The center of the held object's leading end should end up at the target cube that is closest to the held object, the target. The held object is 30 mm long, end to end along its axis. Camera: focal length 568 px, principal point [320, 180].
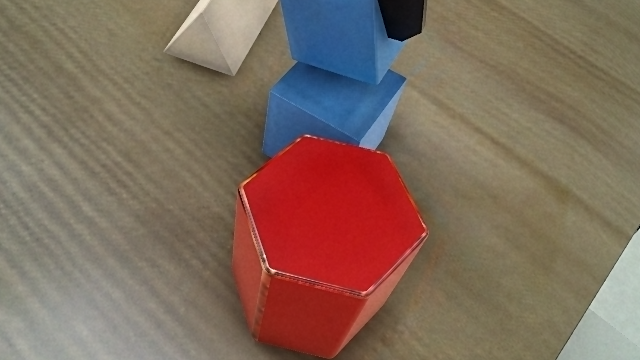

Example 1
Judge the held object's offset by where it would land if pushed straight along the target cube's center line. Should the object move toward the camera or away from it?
toward

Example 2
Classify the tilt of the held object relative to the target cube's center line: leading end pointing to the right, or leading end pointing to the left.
Right

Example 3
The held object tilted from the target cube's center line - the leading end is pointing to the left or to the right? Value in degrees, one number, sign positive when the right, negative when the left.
15

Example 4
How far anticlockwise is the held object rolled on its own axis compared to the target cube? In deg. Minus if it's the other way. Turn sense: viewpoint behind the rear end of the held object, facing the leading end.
1

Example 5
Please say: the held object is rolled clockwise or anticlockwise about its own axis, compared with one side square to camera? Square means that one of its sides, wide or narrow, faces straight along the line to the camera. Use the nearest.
Clockwise

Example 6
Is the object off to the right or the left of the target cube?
It's off to the right.

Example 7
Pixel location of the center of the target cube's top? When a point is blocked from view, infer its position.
[340, 83]

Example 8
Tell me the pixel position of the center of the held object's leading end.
[356, 40]

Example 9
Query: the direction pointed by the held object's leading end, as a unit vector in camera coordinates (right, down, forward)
[0.11, 0.57, 0.81]

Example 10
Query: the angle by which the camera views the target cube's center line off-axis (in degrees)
45°

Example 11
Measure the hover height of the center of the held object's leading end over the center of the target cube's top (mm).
8 mm

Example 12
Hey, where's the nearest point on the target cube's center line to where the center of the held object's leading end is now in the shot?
[346, 64]

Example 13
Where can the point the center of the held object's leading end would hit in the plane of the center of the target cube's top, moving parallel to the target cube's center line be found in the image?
[350, 60]
